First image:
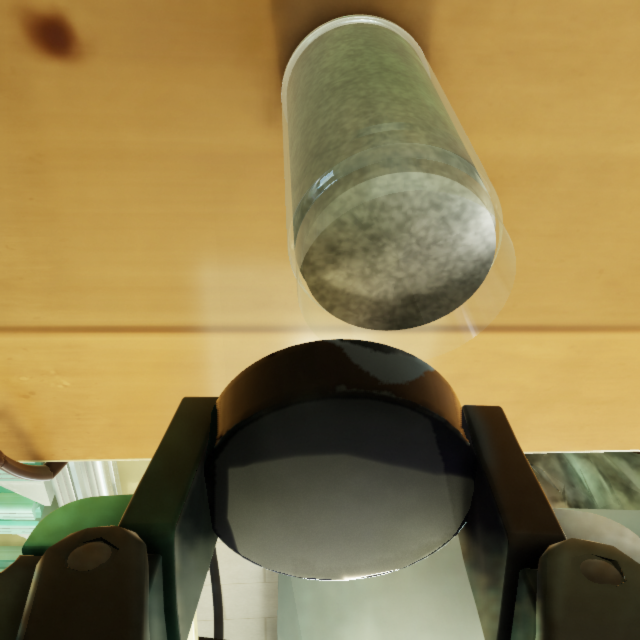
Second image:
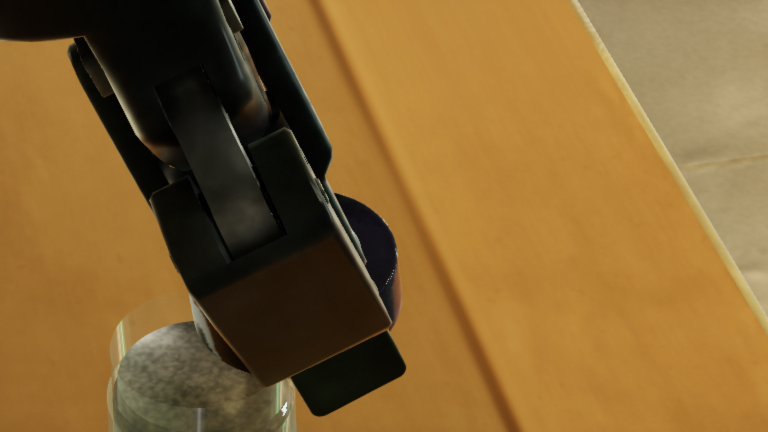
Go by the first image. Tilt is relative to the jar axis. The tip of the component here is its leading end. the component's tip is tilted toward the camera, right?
no

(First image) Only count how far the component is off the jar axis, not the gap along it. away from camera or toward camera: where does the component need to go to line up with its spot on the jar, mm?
toward camera, 15.7 mm

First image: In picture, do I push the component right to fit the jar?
Yes

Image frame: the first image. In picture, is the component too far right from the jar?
No
